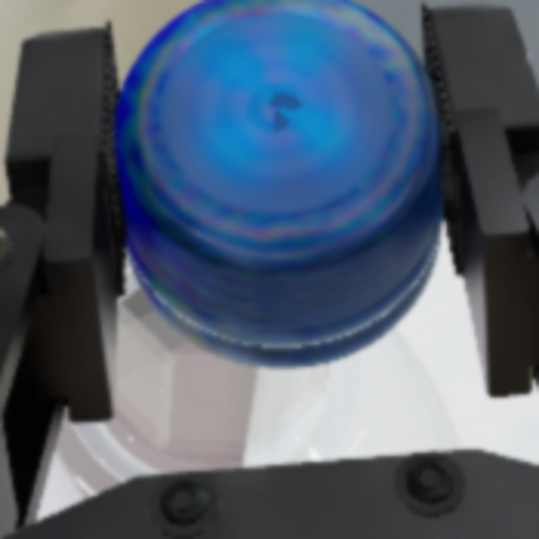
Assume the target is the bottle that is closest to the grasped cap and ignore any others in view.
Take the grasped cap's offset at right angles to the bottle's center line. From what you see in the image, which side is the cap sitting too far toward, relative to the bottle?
The right
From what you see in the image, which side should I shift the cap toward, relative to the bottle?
The left
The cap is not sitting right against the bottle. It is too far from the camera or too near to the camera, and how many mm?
Too near to the camera, by 3 mm.
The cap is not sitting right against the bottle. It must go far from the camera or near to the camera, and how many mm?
Far from the camera, by 3 mm.
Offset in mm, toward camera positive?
3 mm
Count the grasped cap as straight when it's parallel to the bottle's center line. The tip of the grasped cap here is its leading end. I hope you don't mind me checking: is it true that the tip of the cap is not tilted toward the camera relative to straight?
Yes
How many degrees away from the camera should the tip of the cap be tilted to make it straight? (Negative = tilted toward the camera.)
-7°
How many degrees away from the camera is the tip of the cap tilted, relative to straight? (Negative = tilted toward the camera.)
7°
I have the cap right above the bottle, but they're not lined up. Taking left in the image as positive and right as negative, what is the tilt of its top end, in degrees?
6°
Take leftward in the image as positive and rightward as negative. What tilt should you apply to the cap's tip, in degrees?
6°
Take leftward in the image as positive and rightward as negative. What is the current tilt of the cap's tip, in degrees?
-6°
